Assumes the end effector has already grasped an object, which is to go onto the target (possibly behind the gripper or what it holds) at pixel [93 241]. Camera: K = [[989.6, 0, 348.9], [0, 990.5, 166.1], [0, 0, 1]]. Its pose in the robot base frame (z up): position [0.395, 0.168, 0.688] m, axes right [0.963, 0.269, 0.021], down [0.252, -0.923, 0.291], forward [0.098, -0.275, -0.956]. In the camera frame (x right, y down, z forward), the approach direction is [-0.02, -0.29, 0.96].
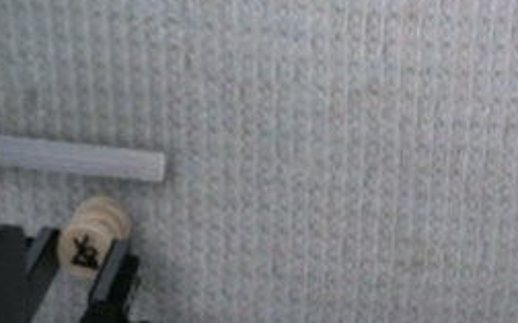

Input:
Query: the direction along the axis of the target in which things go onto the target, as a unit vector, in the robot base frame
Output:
[0.00, 0.00, -1.00]
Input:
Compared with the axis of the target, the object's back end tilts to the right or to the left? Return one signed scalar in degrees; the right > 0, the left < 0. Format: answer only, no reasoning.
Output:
-5
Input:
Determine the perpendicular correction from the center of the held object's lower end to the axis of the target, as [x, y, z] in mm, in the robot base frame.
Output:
[0.0, 0.3, 0.0]
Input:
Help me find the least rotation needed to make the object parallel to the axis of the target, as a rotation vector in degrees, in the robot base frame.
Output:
[0, 5, 0]
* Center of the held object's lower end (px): (91, 243)
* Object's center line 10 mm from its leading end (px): (84, 252)
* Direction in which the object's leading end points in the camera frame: [0.06, -0.27, 0.96]
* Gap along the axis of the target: 2.3 mm
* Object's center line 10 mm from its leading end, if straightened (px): (86, 252)
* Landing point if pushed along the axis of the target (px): (93, 241)
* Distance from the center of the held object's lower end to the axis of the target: 0.3 mm
